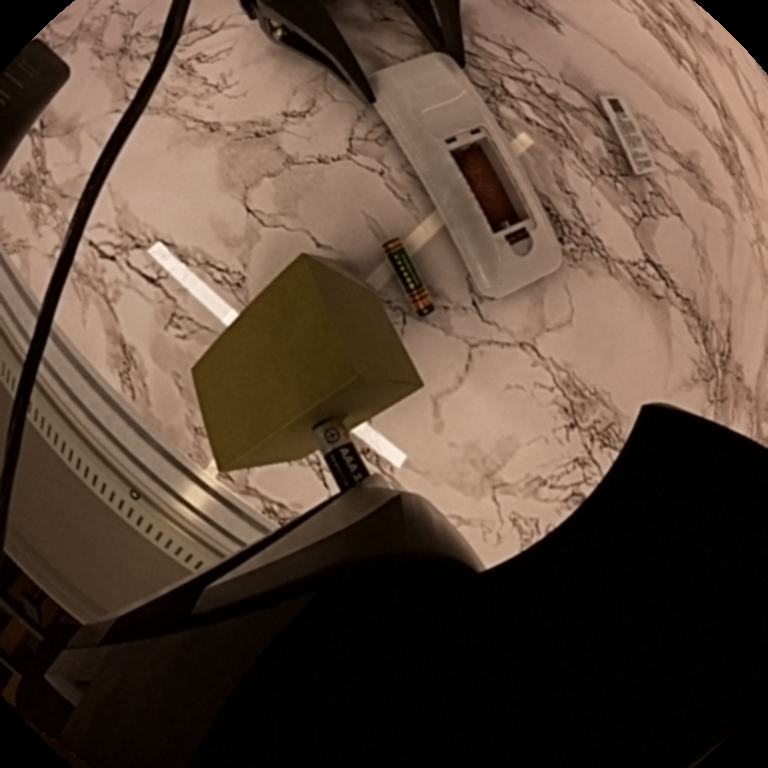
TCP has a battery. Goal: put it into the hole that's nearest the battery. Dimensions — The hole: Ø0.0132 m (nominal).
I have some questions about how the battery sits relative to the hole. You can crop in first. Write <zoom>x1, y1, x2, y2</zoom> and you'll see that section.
<zoom>250, 380, 370, 500</zoom>
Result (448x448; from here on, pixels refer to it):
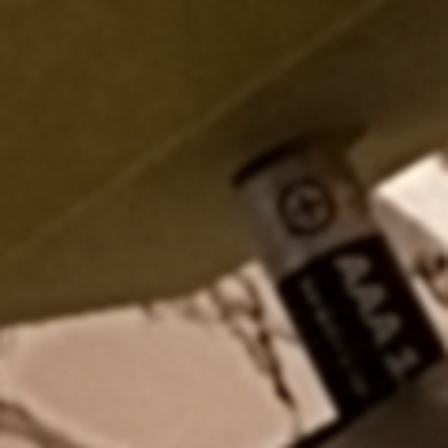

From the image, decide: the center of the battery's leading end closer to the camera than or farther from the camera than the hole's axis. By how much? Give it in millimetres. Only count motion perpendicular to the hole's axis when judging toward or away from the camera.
9.2 mm closer

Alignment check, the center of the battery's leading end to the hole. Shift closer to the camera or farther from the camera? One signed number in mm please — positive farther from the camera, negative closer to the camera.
9.2

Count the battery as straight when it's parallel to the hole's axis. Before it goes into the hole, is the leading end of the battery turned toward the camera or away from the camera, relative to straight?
away

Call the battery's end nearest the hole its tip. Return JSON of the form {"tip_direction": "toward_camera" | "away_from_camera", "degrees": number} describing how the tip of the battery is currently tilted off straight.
{"tip_direction": "away_from_camera", "degrees": 3}

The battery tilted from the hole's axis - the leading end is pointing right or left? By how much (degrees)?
4 deg left

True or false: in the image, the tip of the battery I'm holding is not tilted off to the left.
False

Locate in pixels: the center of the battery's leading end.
(281, 165)

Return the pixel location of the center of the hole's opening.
(299, 156)

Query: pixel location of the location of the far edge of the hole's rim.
(306, 172)

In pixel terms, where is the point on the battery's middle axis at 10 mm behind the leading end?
(336, 273)

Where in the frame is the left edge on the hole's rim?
(231, 185)

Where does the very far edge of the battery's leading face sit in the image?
(289, 181)

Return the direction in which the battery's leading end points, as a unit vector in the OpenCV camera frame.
[-0.48, -0.82, 0.32]

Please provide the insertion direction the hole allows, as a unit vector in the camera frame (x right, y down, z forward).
[-0.42, -0.86, 0.28]

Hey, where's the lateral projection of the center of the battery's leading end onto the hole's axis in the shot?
(310, 181)

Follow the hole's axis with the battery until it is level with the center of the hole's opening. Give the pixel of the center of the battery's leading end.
(270, 139)
